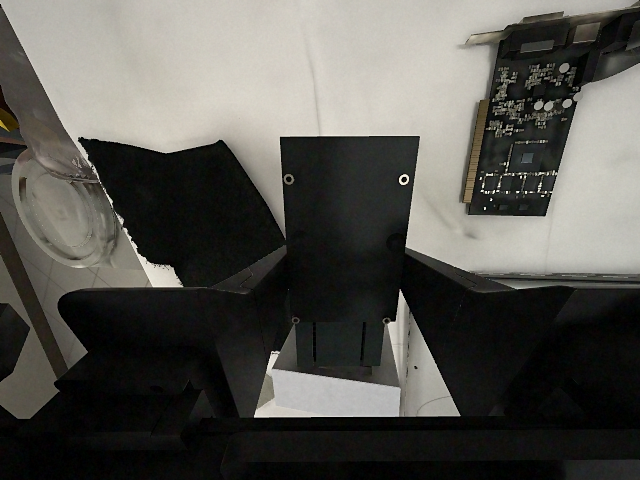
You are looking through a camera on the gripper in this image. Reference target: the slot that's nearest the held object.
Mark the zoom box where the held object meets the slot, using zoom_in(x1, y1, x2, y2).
zoom_in(210, 70, 560, 420)
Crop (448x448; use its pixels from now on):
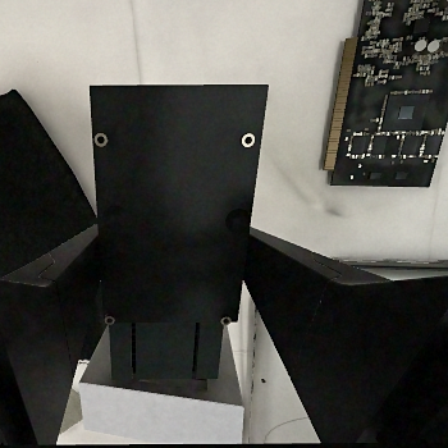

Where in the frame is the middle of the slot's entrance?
(159,367)

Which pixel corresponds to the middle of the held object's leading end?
(163,363)

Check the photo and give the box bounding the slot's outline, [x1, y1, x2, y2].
[108, 348, 210, 390]

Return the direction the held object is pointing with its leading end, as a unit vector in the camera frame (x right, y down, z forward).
[0.01, 0.95, 0.30]

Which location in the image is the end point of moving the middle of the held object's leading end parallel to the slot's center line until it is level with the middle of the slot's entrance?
(163,381)

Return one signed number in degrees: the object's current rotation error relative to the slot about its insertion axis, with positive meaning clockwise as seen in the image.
-12

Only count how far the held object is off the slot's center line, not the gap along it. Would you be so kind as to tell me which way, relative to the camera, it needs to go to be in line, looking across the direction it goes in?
Away from the camera

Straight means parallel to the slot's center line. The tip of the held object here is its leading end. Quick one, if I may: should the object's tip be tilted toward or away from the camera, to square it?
Toward

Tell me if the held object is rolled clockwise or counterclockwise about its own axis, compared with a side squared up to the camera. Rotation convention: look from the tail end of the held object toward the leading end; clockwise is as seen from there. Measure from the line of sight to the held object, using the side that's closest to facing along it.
counterclockwise

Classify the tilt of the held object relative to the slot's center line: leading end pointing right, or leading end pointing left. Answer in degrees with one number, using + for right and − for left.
-2

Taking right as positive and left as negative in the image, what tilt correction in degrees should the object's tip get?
2°
